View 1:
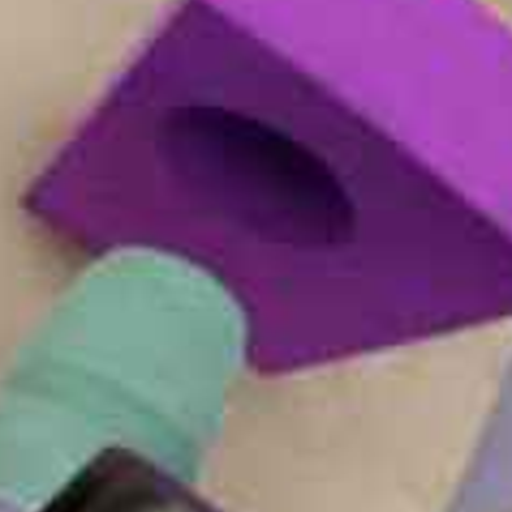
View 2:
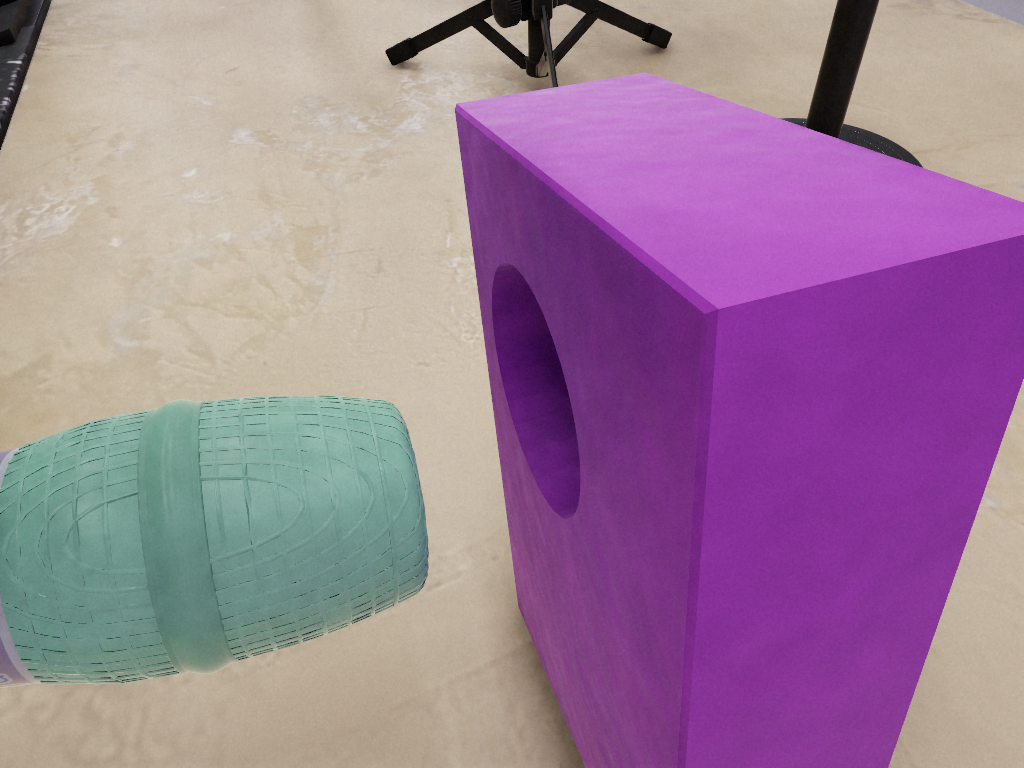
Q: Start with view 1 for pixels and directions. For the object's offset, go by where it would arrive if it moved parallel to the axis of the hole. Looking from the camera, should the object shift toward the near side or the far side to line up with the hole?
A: Near side
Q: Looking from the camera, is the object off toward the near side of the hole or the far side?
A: Far side
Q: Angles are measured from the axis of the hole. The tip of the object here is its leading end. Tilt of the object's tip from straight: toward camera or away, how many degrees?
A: Away, 7°
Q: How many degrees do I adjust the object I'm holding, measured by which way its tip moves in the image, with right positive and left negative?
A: 2°
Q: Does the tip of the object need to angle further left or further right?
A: Further right
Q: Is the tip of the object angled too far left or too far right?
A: Too far left
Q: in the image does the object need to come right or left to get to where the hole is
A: right
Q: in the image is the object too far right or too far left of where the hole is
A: too far left
